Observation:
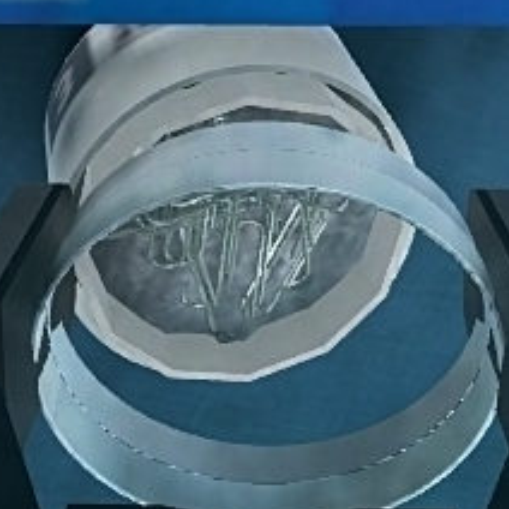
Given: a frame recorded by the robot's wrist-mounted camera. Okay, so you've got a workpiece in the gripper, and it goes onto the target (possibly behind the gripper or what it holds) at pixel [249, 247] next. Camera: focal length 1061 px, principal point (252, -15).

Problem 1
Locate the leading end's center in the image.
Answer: (267, 298)
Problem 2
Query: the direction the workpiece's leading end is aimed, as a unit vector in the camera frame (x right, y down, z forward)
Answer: [0.02, -0.45, 0.89]
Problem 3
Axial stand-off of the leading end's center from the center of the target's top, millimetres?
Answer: 15 mm
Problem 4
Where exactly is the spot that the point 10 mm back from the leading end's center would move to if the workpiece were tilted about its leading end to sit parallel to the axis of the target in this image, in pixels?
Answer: (285, 349)
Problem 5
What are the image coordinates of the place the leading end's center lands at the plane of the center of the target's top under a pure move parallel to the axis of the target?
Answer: (244, 233)
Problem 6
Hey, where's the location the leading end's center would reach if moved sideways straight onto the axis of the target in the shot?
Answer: (272, 313)
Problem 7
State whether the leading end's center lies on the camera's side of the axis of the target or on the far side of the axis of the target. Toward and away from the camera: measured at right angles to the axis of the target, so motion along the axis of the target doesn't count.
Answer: camera's side
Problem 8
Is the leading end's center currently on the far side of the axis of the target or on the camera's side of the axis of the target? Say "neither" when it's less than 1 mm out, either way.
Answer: camera's side
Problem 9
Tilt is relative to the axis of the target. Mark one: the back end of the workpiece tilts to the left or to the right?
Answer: left
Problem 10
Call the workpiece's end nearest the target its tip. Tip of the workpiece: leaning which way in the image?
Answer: Right
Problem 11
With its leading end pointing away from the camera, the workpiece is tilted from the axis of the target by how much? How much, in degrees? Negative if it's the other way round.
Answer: 0
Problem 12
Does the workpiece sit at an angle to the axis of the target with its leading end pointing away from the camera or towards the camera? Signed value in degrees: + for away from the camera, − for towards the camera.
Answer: 0
